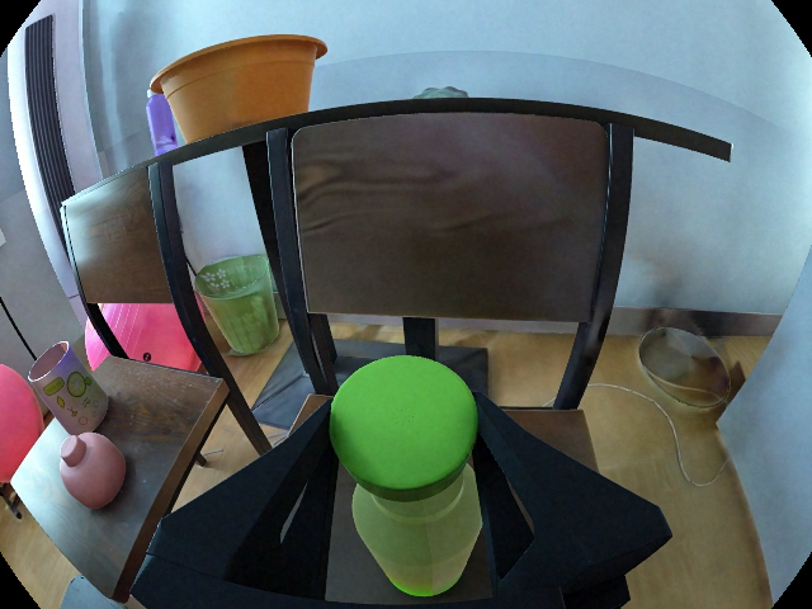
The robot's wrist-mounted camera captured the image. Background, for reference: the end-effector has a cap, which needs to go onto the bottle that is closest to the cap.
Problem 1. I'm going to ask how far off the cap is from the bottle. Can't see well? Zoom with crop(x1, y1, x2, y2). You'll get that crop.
crop(310, 360, 510, 560)
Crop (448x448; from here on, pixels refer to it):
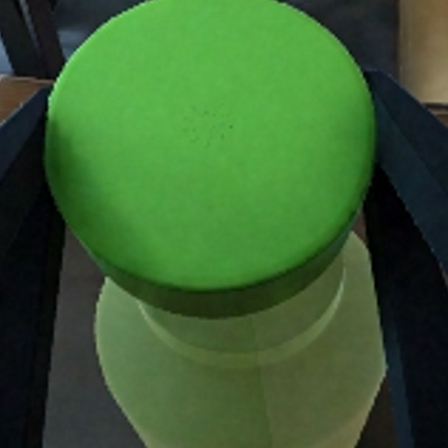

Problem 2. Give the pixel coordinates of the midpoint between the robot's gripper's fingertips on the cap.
[210, 110]

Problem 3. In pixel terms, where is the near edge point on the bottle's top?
[249, 352]

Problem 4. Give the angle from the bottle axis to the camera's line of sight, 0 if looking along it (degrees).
27°

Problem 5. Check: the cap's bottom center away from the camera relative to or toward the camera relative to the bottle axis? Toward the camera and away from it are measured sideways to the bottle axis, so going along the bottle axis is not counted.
Away

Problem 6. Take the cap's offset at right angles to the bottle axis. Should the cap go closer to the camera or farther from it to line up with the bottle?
Closer

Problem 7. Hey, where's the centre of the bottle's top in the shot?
[236, 252]

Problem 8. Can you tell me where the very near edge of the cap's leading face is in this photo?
[229, 319]

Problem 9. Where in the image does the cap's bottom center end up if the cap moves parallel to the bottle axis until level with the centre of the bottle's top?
[222, 244]

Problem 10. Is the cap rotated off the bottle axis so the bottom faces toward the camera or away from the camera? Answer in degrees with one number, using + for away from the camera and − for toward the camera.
+12

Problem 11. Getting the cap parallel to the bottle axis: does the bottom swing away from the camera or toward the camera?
Toward

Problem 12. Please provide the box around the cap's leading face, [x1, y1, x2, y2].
[70, 56, 359, 319]

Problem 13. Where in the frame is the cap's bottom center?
[214, 178]

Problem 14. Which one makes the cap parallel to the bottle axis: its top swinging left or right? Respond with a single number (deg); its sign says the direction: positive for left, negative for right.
0

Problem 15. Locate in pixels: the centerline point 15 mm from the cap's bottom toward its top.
[210, 143]

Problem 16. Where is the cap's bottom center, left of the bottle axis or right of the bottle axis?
Left
